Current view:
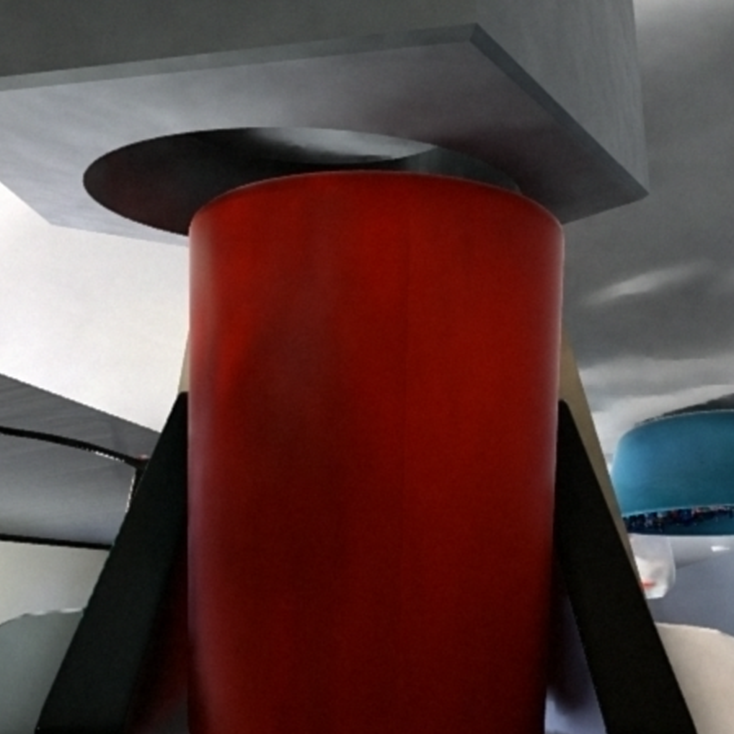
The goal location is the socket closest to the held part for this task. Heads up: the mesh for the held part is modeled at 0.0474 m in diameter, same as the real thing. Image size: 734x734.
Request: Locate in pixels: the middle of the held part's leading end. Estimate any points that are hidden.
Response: (375, 237)
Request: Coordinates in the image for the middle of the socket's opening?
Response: (312, 213)
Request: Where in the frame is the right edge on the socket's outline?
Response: (509, 217)
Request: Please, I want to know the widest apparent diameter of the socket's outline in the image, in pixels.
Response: 436
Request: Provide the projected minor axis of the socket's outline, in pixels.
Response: 122
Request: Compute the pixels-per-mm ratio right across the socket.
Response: 7.5
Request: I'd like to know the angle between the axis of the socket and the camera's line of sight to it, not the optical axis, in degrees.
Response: 75
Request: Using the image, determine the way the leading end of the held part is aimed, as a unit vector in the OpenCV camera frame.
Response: [0.02, -0.97, 0.23]
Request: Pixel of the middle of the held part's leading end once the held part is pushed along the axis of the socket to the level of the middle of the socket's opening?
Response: (375, 217)
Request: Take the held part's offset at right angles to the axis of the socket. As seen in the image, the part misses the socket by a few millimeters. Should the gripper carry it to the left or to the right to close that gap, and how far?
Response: To the left, 9 mm
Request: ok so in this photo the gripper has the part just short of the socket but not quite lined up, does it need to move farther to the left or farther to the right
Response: farther to the left
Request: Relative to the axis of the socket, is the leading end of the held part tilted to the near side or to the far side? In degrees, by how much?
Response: 4° to the far side
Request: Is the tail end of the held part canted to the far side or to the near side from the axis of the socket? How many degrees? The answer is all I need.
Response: 4° to the near side
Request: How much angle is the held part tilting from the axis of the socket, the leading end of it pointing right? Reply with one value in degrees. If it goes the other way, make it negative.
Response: +1
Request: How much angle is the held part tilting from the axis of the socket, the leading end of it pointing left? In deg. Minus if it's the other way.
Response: -1
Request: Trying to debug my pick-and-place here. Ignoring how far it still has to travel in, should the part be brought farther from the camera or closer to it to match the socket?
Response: Closer
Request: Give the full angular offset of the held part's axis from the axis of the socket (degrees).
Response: 4
